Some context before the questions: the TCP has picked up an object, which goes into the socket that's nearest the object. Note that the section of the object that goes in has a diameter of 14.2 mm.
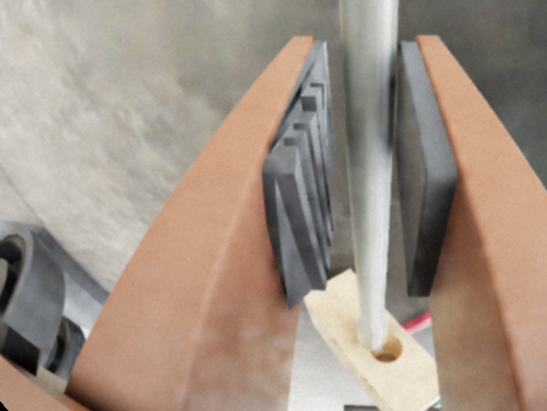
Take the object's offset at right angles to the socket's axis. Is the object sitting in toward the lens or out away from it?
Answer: out

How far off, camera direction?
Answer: 4.5 mm too far from the camera.

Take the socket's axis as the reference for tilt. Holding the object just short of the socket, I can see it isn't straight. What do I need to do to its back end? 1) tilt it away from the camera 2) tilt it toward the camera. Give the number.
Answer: 1

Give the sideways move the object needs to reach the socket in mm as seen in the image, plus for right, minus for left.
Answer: +7.2 mm

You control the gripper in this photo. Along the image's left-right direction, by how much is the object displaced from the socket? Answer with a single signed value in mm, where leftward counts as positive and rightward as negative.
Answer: +7.2 mm
